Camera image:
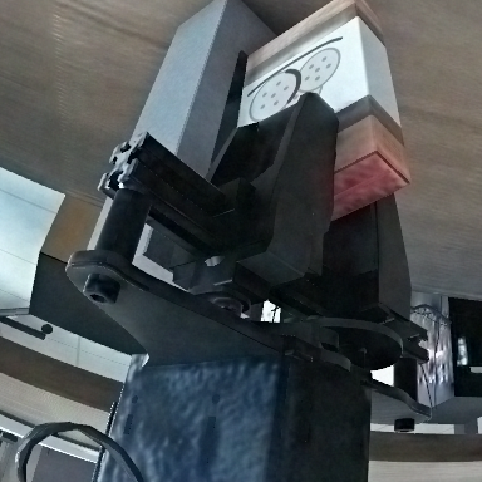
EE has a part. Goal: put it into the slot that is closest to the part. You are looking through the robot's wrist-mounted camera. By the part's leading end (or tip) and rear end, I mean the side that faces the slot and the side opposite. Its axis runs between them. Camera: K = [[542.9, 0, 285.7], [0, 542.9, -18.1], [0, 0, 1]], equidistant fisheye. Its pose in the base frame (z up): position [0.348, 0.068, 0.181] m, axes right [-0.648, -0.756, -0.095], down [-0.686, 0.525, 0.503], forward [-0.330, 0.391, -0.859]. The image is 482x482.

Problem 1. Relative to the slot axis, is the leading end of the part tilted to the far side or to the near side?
near side

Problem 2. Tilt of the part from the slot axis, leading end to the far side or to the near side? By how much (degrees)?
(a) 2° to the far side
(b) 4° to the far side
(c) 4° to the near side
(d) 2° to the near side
c

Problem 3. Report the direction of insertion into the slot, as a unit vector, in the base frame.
[0.00, 1.00, 0.00]

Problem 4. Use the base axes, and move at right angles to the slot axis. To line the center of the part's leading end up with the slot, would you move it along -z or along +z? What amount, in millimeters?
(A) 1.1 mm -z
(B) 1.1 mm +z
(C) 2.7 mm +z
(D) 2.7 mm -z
A

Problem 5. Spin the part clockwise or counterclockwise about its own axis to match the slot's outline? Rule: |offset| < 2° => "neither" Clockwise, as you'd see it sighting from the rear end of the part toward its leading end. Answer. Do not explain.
neither

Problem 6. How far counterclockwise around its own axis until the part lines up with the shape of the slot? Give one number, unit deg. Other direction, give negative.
0
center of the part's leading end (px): (252, 140)
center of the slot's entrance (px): (239, 138)
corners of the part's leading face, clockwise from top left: (247, 54), (275, 81), (260, 252), (220, 225)
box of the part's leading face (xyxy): [220, 54, 275, 252]
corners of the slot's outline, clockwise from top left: (240, 48), (270, 76), (239, 254), (194, 224)
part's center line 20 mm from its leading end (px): (303, 112)
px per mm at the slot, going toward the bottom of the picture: 3.2
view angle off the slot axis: 54°
